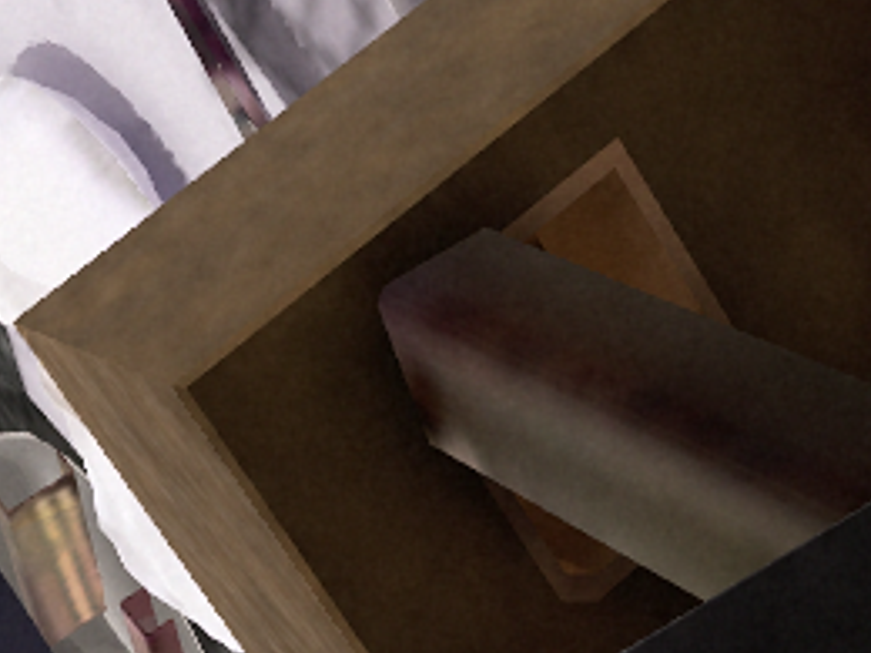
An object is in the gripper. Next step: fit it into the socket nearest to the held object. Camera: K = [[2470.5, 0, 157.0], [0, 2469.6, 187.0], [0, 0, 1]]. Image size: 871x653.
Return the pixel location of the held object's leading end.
(459, 341)

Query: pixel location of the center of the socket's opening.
(596, 380)

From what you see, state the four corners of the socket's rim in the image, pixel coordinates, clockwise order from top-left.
(409, 334), (614, 166), (771, 422), (577, 592)

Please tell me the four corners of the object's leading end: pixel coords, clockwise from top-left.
(372, 292), (485, 226), (542, 388), (434, 455)

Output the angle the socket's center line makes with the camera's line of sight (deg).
32 deg

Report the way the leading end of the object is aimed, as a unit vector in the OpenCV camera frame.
[-0.41, -0.20, 0.89]

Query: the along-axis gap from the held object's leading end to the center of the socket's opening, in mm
1.3 mm

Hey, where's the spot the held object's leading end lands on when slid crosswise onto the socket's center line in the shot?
(614, 385)

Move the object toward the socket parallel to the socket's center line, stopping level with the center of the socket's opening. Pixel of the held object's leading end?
(443, 337)

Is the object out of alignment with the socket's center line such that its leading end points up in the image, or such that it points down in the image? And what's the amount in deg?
up, 6 deg

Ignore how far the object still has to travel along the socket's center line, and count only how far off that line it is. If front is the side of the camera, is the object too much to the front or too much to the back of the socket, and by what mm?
Too much to the front, 6.7 mm.

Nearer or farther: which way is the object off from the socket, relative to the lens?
Nearer

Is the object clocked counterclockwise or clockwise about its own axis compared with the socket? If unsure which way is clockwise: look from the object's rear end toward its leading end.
clockwise

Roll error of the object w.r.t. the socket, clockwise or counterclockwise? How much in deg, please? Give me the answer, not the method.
clockwise, 9 deg

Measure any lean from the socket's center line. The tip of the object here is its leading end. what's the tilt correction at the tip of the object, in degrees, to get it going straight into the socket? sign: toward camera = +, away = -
-6°
